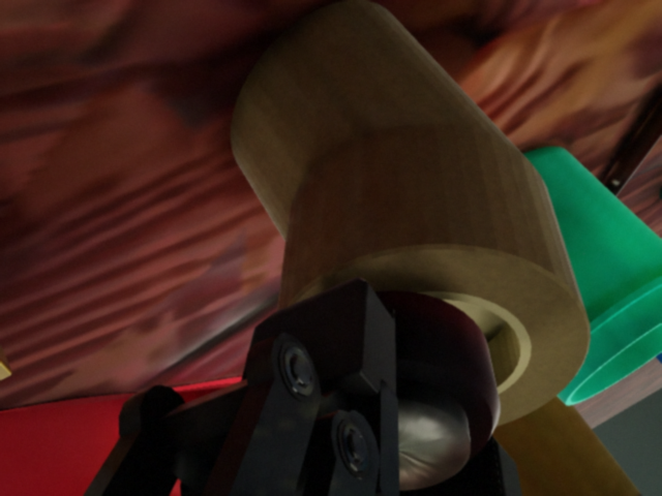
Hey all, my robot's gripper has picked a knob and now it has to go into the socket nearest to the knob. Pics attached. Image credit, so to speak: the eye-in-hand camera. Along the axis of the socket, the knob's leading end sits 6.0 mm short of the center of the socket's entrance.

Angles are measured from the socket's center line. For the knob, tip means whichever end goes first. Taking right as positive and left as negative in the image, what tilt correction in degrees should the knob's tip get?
-3°
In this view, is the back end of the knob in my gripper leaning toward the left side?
Yes
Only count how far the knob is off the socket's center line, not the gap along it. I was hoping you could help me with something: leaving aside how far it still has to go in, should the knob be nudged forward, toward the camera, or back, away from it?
back
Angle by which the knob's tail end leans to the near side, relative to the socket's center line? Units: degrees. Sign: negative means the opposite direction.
+6
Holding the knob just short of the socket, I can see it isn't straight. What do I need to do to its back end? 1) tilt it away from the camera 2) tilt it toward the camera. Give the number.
1
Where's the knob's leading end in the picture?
(396, 357)
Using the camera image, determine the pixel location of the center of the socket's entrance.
(428, 358)
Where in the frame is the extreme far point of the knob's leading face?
(401, 414)
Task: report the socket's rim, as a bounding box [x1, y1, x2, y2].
[338, 299, 520, 407]
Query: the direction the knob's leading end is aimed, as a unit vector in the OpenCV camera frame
[0.10, -0.62, 0.77]
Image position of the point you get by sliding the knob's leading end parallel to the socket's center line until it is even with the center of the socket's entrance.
(395, 327)
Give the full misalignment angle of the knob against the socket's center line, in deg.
7
